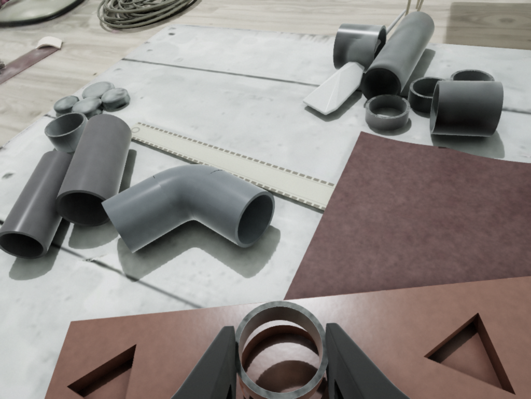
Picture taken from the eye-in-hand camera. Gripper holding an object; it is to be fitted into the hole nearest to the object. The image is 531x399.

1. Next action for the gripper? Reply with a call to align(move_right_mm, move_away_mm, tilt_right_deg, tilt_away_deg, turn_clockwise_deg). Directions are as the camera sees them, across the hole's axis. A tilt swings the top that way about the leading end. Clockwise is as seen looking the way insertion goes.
align(-0.2, -0.1, -5, 5, 0)
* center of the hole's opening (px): x=282, y=368
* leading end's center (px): x=280, y=358
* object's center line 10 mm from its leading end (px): x=280, y=347
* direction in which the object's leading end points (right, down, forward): [0.03, 0.63, 0.77]
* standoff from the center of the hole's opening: 8.5 mm
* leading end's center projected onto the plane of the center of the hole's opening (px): x=283, y=367
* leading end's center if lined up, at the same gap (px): x=280, y=358
